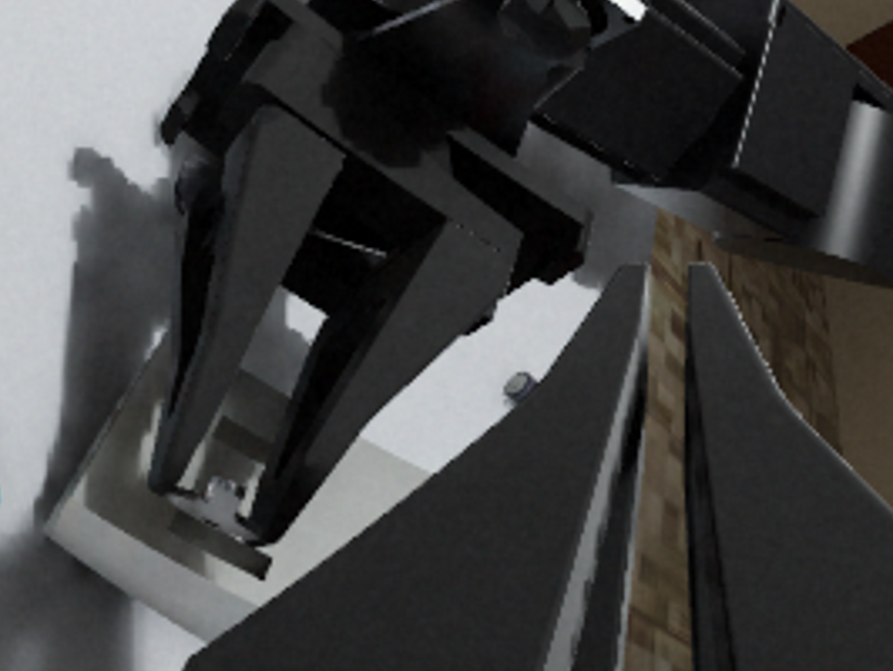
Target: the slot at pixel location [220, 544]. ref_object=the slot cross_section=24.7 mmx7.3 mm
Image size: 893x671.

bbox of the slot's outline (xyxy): [167, 506, 273, 582]
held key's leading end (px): [211, 521]
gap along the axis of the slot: 29.1 mm
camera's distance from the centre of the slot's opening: 22.6 cm
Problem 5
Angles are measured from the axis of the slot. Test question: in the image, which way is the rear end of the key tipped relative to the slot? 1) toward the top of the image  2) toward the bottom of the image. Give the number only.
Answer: 2
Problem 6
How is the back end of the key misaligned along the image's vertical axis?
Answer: Tilted down
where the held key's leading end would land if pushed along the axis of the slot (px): [178, 556]
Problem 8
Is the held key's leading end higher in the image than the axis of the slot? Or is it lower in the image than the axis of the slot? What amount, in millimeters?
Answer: lower, 8.4 mm
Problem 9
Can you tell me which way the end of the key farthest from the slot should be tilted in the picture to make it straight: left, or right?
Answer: Right
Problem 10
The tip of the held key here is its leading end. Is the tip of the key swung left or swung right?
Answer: It's swung right.
